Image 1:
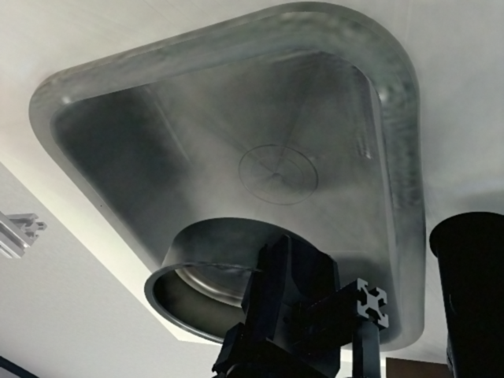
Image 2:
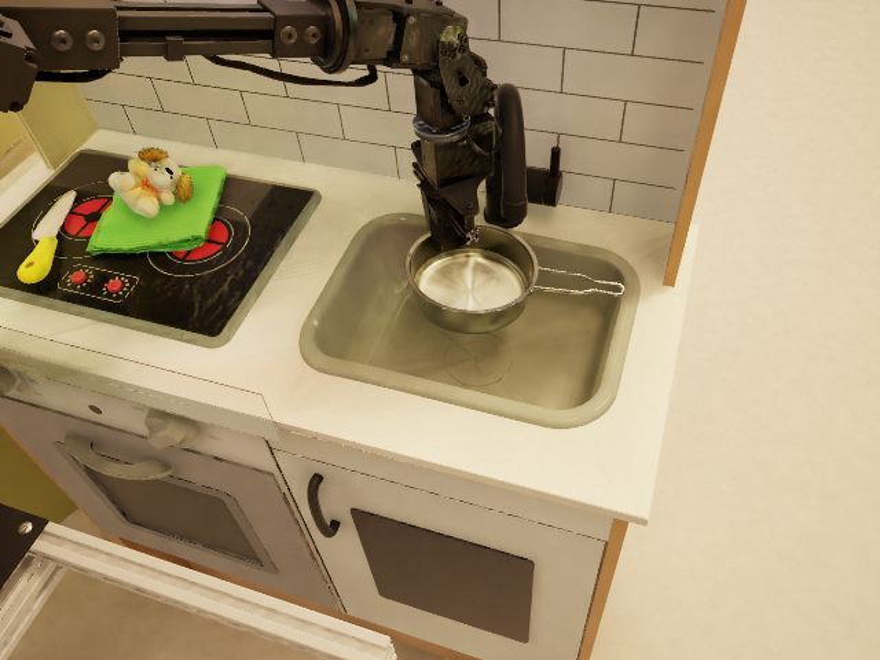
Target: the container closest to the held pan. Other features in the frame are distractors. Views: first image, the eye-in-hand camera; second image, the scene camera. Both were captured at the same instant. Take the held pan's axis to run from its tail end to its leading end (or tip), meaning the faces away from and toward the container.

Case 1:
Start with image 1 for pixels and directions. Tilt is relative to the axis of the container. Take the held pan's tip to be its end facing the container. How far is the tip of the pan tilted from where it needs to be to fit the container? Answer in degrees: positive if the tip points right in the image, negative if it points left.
-4°
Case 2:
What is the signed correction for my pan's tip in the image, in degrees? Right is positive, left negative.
4°
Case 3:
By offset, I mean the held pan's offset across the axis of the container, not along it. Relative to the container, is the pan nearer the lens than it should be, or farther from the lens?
Nearer
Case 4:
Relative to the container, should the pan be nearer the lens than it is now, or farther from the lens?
Farther
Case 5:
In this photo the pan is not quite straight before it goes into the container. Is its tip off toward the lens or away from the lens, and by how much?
Toward the lens, 2°
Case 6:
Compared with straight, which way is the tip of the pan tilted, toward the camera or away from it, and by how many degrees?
Toward the camera, 2°
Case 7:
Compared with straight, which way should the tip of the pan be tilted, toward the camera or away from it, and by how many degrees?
Away from the camera, 2°
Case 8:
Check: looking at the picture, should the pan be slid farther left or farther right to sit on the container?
Farther left
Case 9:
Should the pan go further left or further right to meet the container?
left
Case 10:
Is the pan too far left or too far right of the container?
right
